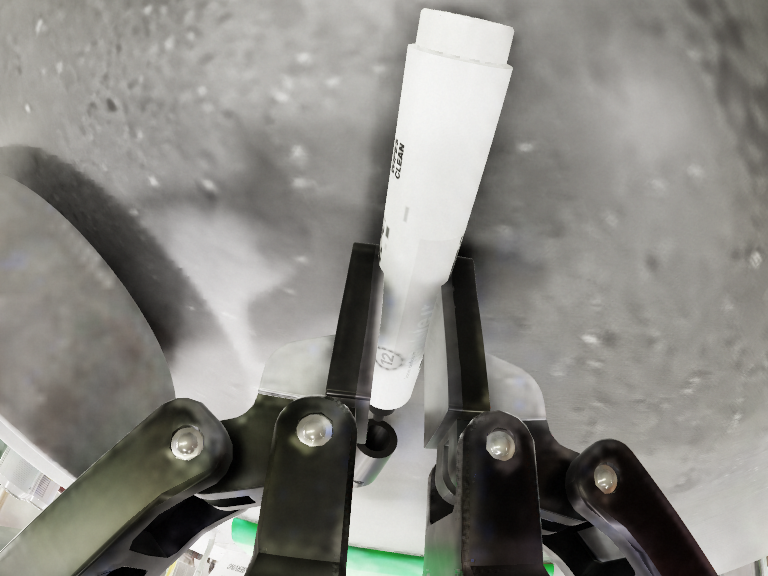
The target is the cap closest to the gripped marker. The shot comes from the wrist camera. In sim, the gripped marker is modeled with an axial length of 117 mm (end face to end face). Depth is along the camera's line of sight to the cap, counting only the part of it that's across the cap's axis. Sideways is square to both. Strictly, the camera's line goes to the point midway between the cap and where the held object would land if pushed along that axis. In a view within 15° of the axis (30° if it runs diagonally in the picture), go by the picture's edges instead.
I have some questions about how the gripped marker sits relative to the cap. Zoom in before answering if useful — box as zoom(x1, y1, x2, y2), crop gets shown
zoom(320, 370, 430, 480)
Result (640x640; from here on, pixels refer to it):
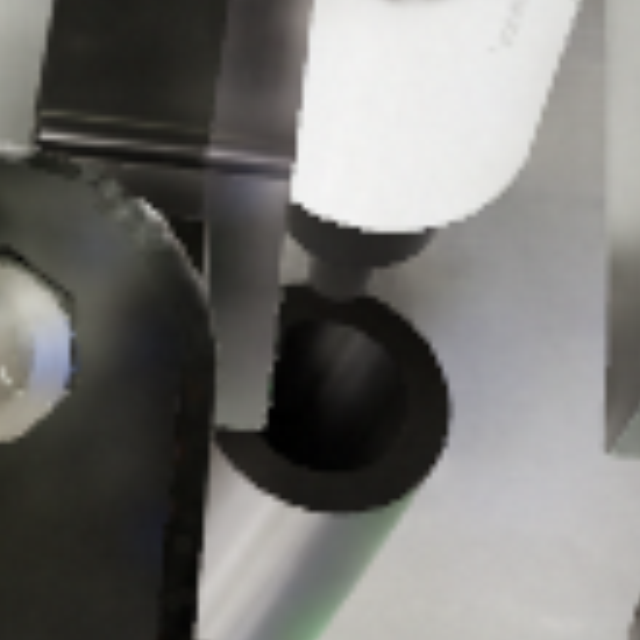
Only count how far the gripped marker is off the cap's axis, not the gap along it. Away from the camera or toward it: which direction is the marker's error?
Away from the camera.
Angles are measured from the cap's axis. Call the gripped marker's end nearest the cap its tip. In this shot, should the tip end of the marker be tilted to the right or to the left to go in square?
It should be tilted to the left.
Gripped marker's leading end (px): (336, 286)
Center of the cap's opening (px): (326, 396)
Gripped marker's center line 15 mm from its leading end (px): (368, 156)
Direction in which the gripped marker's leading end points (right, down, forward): [-0.13, 0.73, 0.67]
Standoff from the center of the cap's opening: 10.3 mm
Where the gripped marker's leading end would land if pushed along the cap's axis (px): (293, 359)
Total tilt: 8 degrees
